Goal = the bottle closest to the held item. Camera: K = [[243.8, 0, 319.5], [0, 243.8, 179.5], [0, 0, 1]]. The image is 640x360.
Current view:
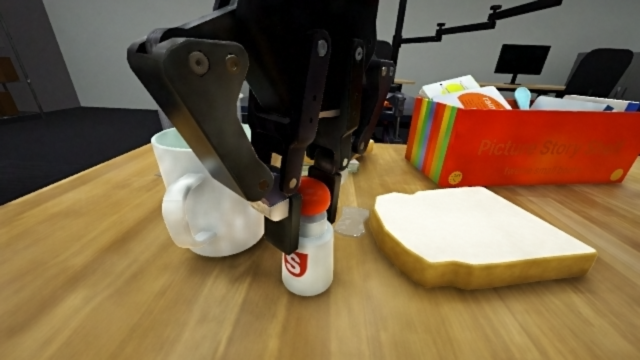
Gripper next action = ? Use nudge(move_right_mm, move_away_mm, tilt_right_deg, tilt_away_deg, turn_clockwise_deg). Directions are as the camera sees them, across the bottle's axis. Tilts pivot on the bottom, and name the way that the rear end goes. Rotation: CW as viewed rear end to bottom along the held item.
nudge(2.4, -2.2, -4, 3, 0)
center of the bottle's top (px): [308, 212]
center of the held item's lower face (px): [304, 201]
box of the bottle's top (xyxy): [290, 203, 327, 223]
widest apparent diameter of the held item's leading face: 50 px
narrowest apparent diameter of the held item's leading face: 27 px
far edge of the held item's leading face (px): [305, 188]
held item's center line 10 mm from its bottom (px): [306, 186]
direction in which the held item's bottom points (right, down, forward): [-0.10, 0.88, 0.46]
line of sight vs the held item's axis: 57°
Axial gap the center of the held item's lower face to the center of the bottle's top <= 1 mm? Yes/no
no
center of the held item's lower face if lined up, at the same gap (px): [308, 203]
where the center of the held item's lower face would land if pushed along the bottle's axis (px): [304, 210]
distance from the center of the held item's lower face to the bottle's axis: 3 mm
